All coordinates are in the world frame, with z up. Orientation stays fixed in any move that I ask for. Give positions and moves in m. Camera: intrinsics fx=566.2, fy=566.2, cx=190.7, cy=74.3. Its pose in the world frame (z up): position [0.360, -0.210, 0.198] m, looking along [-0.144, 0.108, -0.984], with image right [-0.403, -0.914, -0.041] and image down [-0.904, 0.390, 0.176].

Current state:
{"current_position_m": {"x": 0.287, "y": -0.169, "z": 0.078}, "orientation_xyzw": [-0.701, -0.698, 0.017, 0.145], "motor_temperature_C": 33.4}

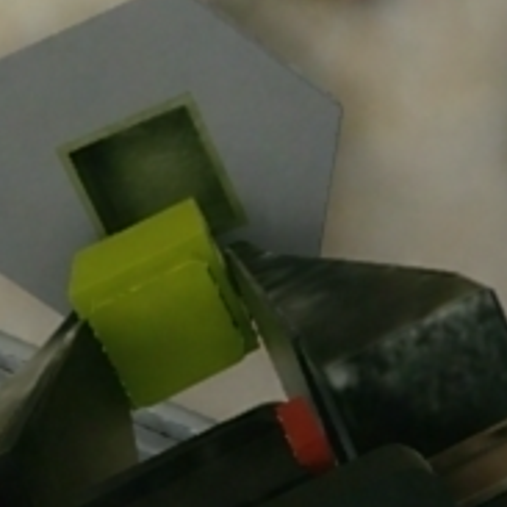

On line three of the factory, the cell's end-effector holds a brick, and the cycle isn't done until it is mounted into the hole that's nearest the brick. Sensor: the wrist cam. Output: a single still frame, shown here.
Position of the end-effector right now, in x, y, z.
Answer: {"x": 0.287, "y": -0.169, "z": 0.078}
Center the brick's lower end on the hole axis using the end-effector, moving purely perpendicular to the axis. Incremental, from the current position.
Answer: {"x": 0.021, "y": -0.007, "z": 0.000}
